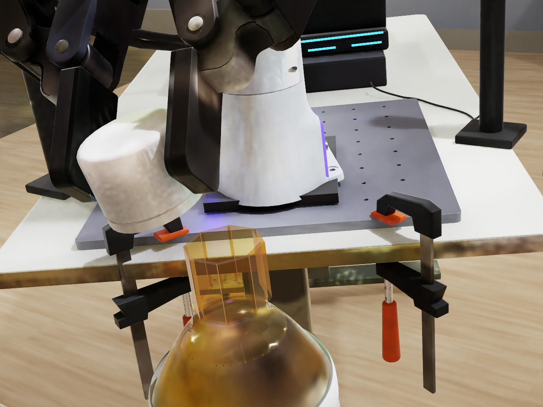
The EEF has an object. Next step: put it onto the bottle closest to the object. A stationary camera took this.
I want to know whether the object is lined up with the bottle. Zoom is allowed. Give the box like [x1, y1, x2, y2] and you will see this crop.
[0, 40, 300, 340]
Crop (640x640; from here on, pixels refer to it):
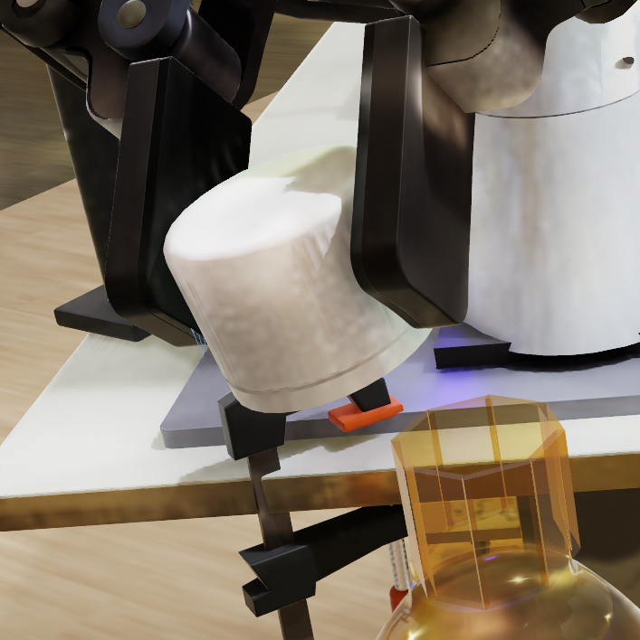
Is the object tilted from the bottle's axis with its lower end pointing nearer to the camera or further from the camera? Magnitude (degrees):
4° further
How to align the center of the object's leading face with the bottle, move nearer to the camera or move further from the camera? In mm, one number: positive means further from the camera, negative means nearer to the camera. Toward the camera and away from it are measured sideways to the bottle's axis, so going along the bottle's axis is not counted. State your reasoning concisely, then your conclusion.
Lower end at (335, 345), bottle at (476, 435)
Gap along the axis ≈ 20.3 mm
Pushed straight on, it lands at (360, 468)
Its miss has a component of 11.2 px nearer to the camera
Scale that way ≈ 3.13 px/mm
Offset = 11.2 / 3.13 = 3.6 mm
Answer: +3.6
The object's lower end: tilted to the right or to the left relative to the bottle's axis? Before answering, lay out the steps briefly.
Lower end at (335, 345)
20 mm back along its center line: (277, 227)
If it were straight, that would be at (309, 214)
The difference has a component of 34.2 px to the left
At about 7.39 px/mm, that's 34.2 / 7.39 = 4.6 mm
Its upper end leans asin(4.6 / 20) = 13° that way, so its lower end points to the right
Answer: Right
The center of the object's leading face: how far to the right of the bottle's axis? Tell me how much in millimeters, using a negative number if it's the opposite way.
-18.0
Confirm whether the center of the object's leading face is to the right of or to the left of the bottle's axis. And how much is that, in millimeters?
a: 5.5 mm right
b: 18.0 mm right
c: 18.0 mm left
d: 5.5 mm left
c
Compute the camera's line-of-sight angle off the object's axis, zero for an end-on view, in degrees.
63
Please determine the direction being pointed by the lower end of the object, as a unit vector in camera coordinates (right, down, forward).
[0.32, 0.80, 0.50]
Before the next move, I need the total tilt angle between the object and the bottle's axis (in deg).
14
